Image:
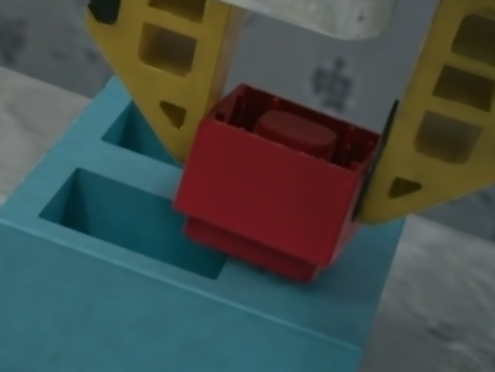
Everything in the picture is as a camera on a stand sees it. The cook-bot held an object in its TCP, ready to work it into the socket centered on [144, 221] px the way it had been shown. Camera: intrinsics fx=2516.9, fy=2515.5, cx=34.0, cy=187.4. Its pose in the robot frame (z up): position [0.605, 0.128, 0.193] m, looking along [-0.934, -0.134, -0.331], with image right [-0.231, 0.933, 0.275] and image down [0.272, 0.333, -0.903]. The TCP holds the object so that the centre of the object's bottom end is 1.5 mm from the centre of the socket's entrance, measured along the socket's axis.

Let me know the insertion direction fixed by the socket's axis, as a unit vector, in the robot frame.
[0.00, 0.00, -1.00]
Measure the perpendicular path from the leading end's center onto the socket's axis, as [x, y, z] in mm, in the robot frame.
[6.7, -22.0, 0.0]
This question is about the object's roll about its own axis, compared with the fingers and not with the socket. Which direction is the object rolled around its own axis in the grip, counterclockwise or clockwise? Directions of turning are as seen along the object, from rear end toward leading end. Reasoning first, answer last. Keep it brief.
Across its leading end, its midline runs from (196, 218) to (324, 268)
Square in the fingers, that would run from (194, 220) to (325, 265)
So it's rolled about 6° clockwise
So: Clockwise
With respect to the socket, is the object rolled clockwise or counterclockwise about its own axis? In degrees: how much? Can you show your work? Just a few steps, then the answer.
Across its leading end, its midline runs from (196, 218) to (324, 268)
Matched to the socket, that would run from (194, 220) to (325, 266)
So it's rolled about 6° clockwise
So: Clockwise, 6°
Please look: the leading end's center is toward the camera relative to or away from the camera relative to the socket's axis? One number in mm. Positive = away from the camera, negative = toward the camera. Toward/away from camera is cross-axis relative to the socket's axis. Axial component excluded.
5.2
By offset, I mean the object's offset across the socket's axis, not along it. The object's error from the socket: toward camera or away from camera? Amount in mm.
Away from camera, 5.2 mm.
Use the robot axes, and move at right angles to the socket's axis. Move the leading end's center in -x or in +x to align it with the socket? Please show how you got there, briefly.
Move right ≈ -22.4 mm, along [-0.07, 1.00, 0.00]
Move away from the camera ≈ -5.2 mm, along [-1.00, -0.07, 0.00]
x: -22.4 × -0.07 + -5.2 × -1.0 = 6.8 mm
So: +x
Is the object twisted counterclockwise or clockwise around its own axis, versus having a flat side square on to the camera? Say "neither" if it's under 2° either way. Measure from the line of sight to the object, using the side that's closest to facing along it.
Clockwise
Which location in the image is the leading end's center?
(259, 243)
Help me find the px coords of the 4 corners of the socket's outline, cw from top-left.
(77, 166), (245, 226), (215, 281), (36, 216)
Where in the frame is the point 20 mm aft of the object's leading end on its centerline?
(291, 149)
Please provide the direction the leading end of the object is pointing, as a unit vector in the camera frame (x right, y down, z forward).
[-0.27, 0.90, 0.33]
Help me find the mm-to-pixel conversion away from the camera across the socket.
1.7
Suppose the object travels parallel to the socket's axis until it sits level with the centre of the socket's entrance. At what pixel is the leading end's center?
(257, 249)
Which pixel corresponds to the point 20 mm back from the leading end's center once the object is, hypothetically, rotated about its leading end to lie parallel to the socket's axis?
(291, 149)
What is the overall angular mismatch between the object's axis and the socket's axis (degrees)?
0°
